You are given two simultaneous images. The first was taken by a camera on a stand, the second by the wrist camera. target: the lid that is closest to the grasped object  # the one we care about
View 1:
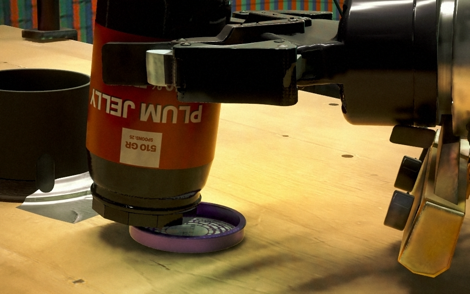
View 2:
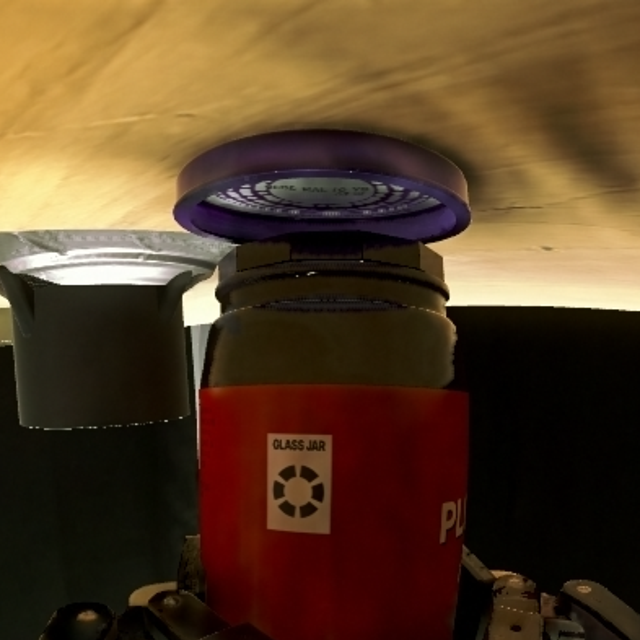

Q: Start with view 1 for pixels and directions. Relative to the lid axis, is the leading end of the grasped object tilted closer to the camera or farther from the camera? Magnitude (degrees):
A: 1 degree farther

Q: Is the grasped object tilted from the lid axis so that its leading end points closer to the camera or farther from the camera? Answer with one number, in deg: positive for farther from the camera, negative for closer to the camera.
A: 1

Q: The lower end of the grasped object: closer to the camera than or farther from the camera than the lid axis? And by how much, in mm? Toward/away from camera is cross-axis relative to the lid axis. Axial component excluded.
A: 0.3 mm closer

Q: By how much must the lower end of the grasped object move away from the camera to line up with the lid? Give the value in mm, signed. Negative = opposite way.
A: 0.3

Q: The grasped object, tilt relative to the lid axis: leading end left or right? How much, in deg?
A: 5 degrees left

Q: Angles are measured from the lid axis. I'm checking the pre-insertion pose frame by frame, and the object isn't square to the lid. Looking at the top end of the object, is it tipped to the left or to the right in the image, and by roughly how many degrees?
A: To the right, about 5°

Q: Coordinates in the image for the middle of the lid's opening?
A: [187, 218]

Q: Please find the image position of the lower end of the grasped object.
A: [144, 209]

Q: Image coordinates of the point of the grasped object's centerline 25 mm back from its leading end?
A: [148, 166]

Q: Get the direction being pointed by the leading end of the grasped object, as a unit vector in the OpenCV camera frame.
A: [-0.12, 0.96, 0.27]

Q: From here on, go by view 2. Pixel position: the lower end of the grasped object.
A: [330, 261]

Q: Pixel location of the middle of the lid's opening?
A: [322, 219]

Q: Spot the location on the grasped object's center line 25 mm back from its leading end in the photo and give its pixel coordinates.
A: [333, 351]

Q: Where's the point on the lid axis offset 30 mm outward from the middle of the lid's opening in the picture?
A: [323, 347]

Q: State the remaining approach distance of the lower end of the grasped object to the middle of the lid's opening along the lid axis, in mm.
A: 5.6 mm

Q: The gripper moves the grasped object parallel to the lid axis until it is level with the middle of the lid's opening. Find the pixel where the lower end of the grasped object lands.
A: [330, 241]

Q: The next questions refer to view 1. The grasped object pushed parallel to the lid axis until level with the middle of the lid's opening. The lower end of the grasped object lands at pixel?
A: [144, 218]
